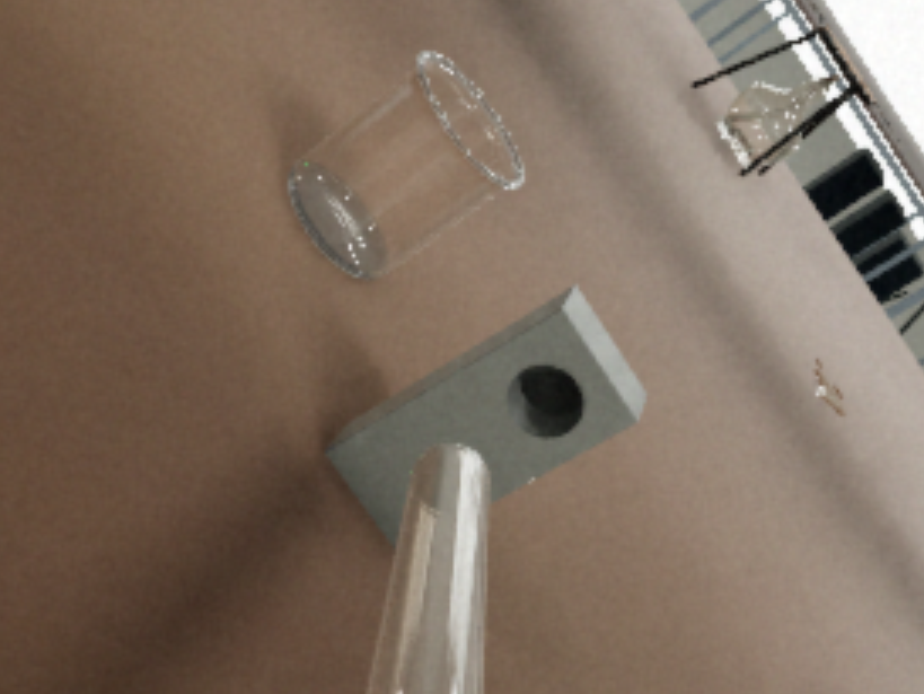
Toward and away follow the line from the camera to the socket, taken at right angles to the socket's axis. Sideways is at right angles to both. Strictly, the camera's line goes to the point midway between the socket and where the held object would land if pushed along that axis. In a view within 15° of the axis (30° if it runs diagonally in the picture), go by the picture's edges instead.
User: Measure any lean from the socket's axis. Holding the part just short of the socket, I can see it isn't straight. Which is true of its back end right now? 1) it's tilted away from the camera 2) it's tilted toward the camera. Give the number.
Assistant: 2
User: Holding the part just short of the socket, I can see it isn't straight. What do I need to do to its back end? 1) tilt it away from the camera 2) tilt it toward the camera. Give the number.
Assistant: 1
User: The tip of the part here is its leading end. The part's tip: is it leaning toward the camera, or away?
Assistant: away
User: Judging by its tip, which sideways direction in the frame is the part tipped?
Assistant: Left
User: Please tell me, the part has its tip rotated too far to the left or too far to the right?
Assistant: Too far to the left.
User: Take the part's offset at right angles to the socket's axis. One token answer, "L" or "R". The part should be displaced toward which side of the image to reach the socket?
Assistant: R
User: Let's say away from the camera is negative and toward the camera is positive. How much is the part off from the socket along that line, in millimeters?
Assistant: -14.7 mm
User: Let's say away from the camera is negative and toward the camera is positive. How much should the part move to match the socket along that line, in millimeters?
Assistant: +14.7 mm
